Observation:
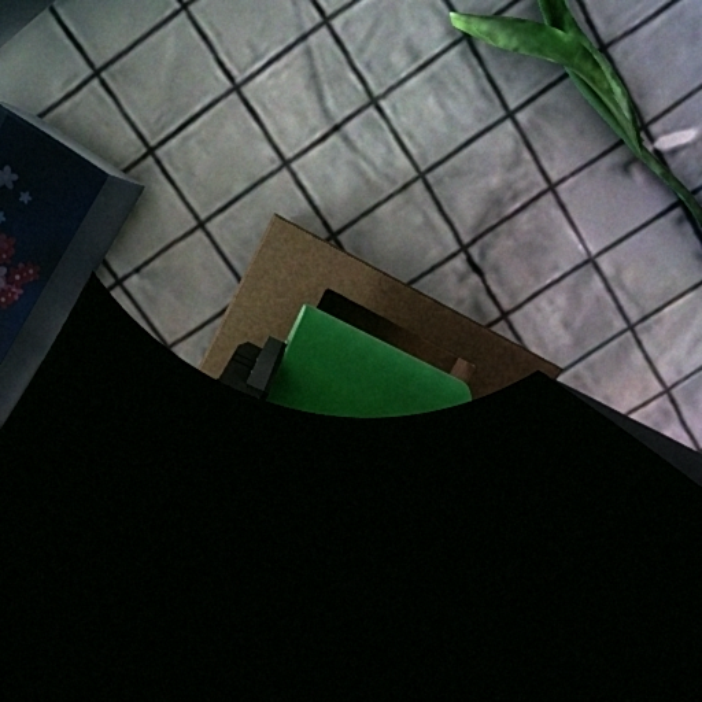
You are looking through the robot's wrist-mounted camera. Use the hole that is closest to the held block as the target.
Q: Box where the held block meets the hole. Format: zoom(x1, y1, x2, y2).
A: zoom(90, 190, 520, 620)
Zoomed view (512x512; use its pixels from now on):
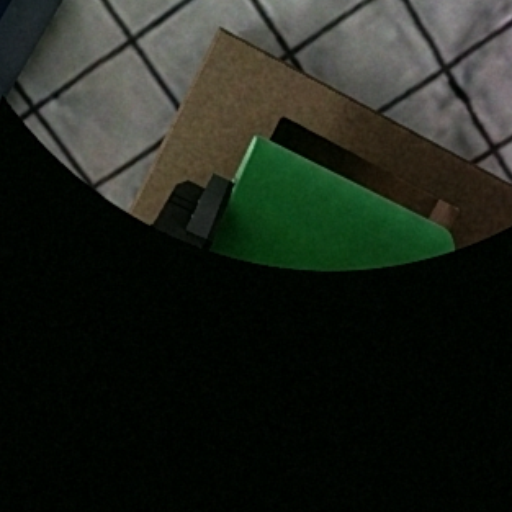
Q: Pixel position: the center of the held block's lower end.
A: (300, 266)
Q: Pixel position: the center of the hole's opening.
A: (324, 250)
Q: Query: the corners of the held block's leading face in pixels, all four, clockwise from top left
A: (255, 133), (430, 220), (343, 390), (167, 313)
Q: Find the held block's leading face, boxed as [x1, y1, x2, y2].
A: [167, 133, 430, 390]
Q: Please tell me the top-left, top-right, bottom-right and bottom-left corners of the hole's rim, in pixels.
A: (282, 115), (460, 210), (363, 375), (190, 290)
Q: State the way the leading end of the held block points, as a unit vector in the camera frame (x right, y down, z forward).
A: [-0.12, -0.11, 0.99]
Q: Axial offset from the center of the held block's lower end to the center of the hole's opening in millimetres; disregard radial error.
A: 12.8 mm
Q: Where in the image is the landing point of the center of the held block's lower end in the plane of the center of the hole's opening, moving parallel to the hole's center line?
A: (300, 254)
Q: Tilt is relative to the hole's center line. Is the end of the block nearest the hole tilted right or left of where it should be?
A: left
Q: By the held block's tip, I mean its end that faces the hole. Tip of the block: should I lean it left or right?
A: Right.
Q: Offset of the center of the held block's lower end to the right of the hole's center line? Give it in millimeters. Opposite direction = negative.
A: -7.9
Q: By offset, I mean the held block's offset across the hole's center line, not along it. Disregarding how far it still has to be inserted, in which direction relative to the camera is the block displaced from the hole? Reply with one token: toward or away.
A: away
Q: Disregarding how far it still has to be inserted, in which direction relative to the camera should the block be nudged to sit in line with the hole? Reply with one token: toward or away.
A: toward
